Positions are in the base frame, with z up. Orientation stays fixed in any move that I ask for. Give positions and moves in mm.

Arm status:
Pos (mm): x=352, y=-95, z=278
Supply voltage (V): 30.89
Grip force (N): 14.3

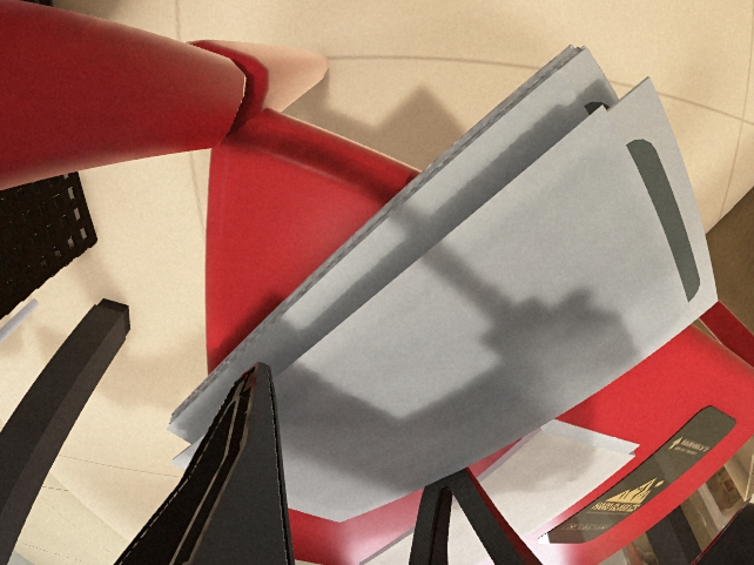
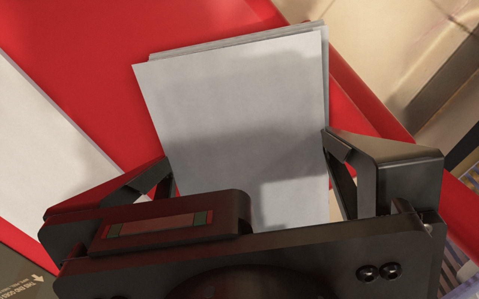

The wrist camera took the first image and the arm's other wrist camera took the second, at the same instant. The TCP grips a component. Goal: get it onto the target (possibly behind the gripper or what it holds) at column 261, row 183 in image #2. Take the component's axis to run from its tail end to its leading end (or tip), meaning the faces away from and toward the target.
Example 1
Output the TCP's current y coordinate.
-95 mm
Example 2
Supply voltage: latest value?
30.89 V
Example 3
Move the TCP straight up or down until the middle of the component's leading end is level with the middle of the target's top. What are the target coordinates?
x=352, y=-95, z=269
